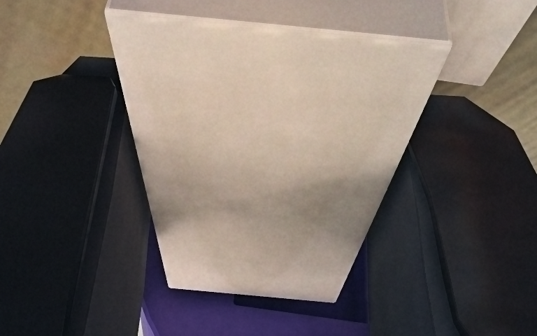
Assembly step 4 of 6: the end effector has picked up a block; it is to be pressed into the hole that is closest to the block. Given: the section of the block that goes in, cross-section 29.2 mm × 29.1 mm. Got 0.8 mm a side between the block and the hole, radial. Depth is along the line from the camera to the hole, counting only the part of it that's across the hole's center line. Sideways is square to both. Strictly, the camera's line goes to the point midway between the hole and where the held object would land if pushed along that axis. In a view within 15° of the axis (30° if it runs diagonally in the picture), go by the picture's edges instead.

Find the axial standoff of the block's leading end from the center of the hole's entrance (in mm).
4.4 mm
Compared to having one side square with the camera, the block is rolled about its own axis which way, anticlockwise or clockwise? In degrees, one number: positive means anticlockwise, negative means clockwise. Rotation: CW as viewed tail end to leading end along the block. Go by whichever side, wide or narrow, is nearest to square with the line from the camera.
0
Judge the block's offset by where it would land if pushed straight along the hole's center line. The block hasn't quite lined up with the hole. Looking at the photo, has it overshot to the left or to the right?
It has overshot to the left.
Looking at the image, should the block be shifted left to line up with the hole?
No
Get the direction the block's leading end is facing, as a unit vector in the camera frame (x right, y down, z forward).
[-0.06, 0.54, 0.84]
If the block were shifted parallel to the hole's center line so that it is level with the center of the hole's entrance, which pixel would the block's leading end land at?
[255, 232]
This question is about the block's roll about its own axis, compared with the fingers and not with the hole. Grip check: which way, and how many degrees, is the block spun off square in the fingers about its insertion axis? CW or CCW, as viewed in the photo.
CW 3°
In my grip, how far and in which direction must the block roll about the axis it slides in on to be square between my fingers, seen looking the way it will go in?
3° counterclockwise
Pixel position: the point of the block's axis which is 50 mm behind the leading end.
[278, 16]
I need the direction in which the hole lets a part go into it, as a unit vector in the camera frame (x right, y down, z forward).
[-0.14, 0.53, 0.84]
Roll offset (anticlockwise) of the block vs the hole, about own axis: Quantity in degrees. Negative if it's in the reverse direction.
1
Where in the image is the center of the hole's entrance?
[321, 239]
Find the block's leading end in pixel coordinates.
[258, 221]
